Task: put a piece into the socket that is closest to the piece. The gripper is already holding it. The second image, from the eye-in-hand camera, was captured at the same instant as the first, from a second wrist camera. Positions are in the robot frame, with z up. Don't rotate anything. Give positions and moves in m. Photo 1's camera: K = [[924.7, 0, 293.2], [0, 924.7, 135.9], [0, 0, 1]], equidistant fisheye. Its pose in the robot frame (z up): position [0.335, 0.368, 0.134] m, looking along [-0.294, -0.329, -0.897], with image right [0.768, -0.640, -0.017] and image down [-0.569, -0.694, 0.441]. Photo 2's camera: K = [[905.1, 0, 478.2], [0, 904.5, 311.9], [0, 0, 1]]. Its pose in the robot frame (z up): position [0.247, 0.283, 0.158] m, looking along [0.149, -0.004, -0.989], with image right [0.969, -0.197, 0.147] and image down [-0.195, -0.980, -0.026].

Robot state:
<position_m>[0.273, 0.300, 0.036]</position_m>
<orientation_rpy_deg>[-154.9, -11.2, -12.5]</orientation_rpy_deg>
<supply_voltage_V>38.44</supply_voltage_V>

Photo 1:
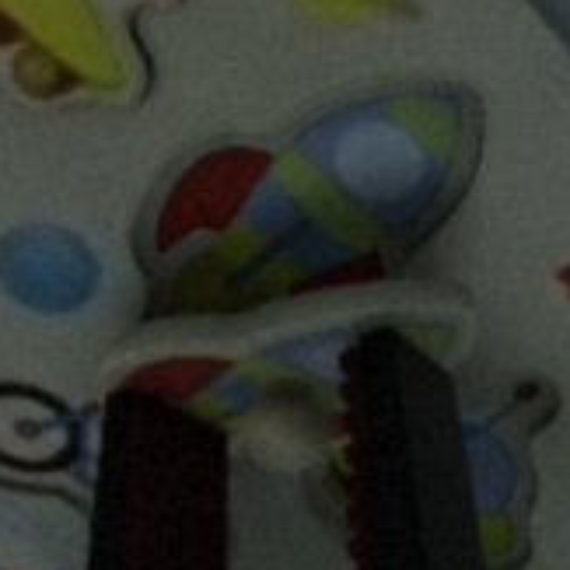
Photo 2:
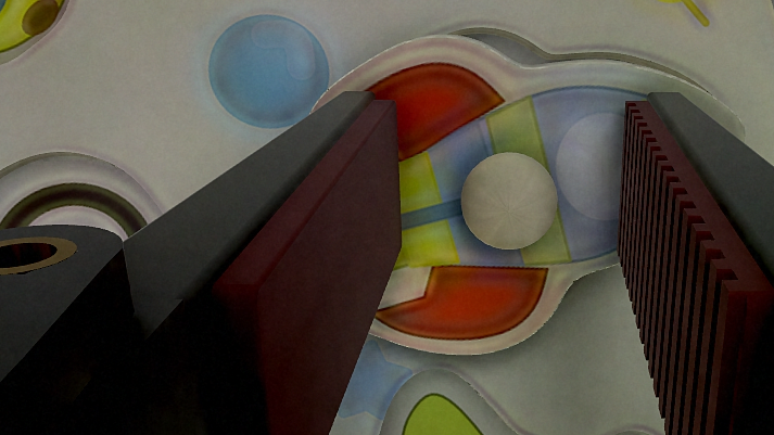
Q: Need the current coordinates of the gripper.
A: [0.273, 0.300, 0.036]

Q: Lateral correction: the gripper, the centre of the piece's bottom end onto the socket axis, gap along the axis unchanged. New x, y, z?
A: [0.284, 0.307, 0.036]

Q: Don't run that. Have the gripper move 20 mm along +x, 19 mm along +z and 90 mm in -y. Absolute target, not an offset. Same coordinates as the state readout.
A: [0.293, 0.210, 0.055]
